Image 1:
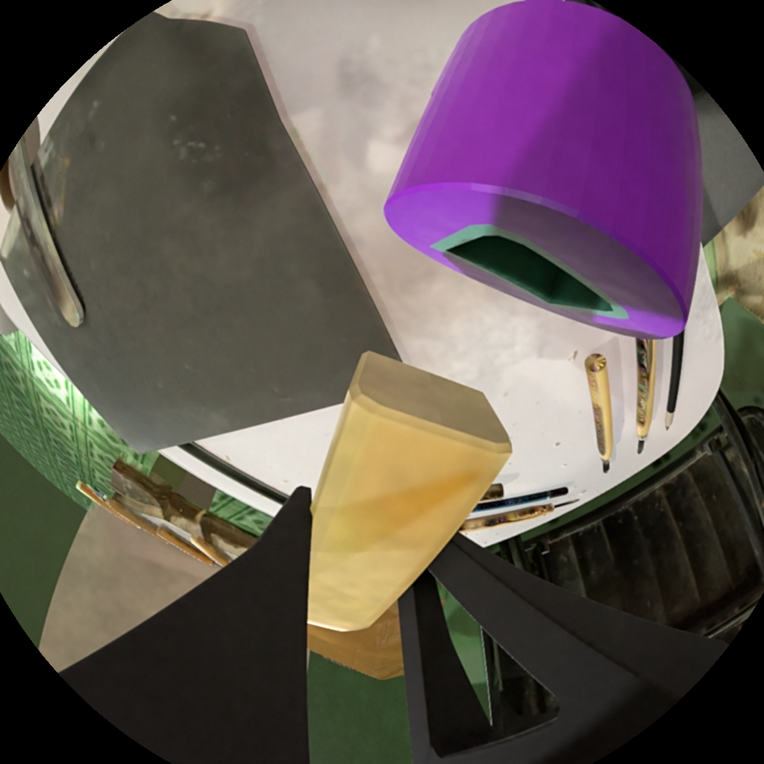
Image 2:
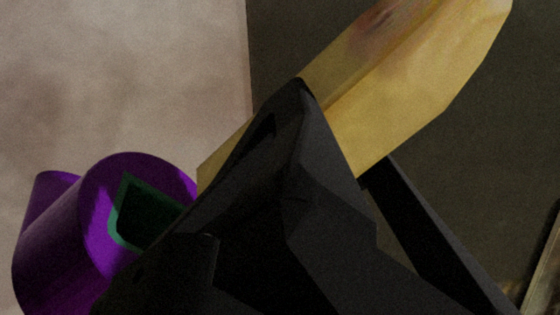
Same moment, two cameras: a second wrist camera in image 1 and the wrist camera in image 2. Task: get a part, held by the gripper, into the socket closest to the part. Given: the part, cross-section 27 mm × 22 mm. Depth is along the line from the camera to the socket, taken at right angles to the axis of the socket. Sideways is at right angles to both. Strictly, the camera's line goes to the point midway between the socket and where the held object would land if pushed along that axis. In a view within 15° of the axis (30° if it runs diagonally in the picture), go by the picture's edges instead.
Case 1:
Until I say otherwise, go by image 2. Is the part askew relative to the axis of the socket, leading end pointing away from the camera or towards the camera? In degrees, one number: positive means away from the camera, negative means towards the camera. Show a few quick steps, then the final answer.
Leading end at (229, 213)
50 mm back along its center line: (343, 116)
If it were straight, that would be at (346, 133)
The difference has a component of 8.9 px away from the camera
At about 1.69 px/mm, that's 8.9 / 1.69 = 5.3 mm
Its back end leans asin(5.3 / 50) = 6° that way, so its leading end points towards the camera
Final answer: -6

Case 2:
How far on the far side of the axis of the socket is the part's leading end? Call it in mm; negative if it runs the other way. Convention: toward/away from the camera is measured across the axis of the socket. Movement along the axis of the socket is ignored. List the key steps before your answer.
Image 2: leading end at (229, 213), socket at (157, 225)
Image 1: leading end at (434, 394), socket at (531, 276)
Let g be the gap along the axis, d the offset away from image 2's camera, and s the offset downward in image 2
s ≈ 10.3 mm
In image 2 it looks 20.0 mm out along the axis: 0.68 g + 0.73 d - 0.03 s = 20.0
In image 1 it looks 22.9 mm out along the axis: 0.97 g + 0.11 d - 0.23 s = 22.9
Solving: g = 25.6 mm, d = 4.0 mm
Final answer: 4.0

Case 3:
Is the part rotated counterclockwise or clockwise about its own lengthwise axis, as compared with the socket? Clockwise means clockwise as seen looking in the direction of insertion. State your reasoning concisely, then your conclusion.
Across its leading end, its midline runs from (194, 196) to (261, 228)
Matched to the socket, that would run from (194, 192) to (261, 232)
So it's rolled about 7° counterclockwise
Final answer: Counterclockwise

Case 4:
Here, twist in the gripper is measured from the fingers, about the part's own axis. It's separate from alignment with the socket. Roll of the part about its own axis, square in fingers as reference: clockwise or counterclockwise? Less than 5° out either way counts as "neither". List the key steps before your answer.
Across its leading end, its midline runs from (194, 196) to (261, 228)
Square in the fingers, that would run from (195, 191) to (261, 233)
So it's rolled about 9° counterclockwise
Final answer: Counterclockwise
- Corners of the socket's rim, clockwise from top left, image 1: (444, 250), (498, 230), (623, 314), (549, 303)
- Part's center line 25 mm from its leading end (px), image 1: (383, 498)
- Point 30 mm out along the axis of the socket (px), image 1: (471, 426)
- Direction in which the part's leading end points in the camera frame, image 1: [0.33, -0.87, -0.37]
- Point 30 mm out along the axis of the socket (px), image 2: (212, 184)
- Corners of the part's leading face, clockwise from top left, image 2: (194, 170), (258, 203), (264, 255), (195, 224)
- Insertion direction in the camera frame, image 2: [-0.68, 0.48, 0.56]
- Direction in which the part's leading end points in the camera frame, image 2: [-0.67, 0.58, 0.47]
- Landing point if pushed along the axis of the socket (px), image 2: (181, 245)
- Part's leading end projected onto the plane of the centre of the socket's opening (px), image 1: (489, 248)
